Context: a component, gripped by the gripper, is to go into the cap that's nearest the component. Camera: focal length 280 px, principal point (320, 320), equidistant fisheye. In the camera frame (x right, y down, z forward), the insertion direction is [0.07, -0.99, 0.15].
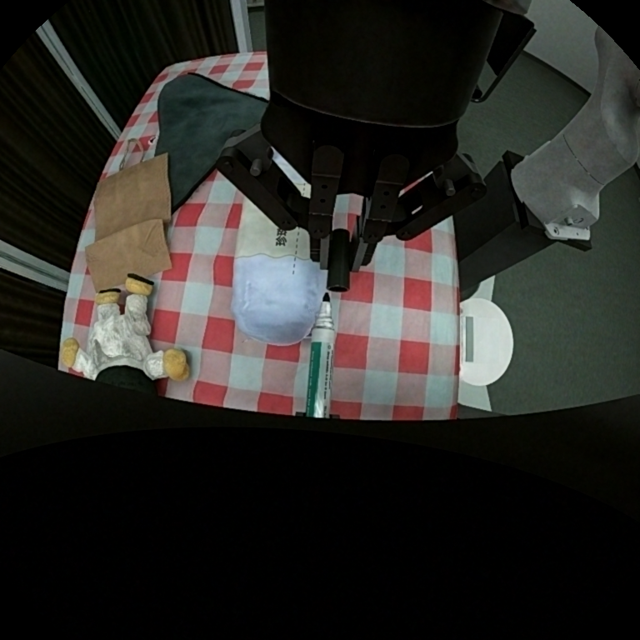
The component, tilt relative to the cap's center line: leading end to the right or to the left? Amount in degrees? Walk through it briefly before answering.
Leading end at (326, 292)
50 mm back along its center line: (321, 365)
If it were straight, that would be at (322, 365)
The difference has a component of 0.8 px to the left
At about 1.52 px/mm, that's 0.8 / 1.52 = 0.5 mm
Its tail end leans asin(0.5 / 50) = 1° that way, so its leading end points to the right
So: right, 1 degree
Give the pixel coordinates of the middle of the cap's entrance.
(338, 289)
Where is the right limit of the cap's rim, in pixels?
(347, 289)
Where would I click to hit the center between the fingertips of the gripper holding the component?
(316, 431)
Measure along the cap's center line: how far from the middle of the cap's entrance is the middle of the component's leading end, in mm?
2.1 mm
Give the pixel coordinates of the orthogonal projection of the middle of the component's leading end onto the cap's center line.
(337, 292)
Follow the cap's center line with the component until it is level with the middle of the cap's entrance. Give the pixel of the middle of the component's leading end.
(327, 289)
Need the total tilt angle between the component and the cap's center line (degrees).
4 degrees
